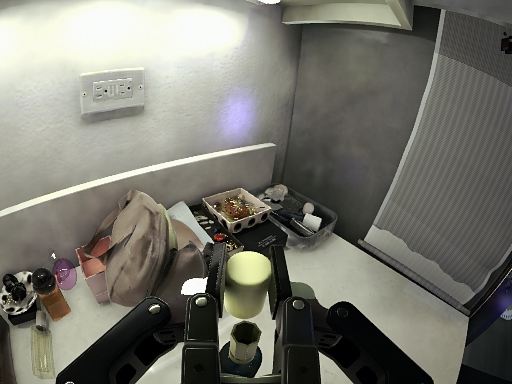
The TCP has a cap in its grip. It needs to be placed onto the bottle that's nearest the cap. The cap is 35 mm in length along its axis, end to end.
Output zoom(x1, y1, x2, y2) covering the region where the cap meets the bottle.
zoom(190, 260, 300, 370)
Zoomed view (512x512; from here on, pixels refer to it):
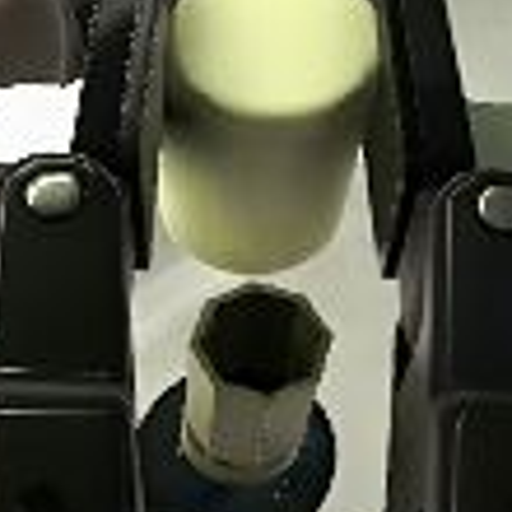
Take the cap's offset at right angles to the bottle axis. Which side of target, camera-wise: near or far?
Far.
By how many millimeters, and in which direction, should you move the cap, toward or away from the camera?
10.6 mm toward the camera
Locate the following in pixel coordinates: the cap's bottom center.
(252, 201)
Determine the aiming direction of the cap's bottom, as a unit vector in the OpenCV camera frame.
[-0.09, 0.88, 0.47]
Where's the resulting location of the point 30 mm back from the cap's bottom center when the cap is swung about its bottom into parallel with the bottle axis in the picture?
(269, 62)
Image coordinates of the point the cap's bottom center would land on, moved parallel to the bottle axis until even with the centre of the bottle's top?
(242, 277)
